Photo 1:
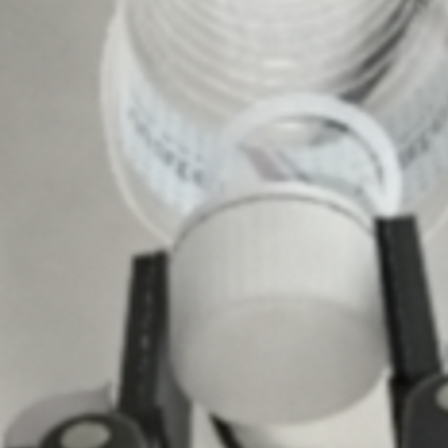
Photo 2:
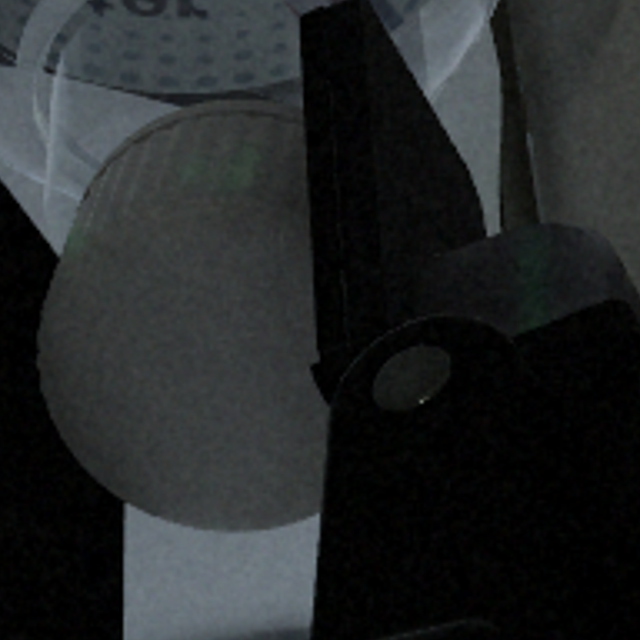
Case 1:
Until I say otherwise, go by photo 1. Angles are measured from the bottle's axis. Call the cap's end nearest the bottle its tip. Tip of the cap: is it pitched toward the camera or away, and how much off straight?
Toward, 18°

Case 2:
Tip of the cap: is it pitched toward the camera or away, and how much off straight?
Toward, 18°

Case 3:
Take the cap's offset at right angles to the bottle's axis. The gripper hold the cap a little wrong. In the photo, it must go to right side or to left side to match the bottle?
Right side

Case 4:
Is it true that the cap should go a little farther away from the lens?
Yes
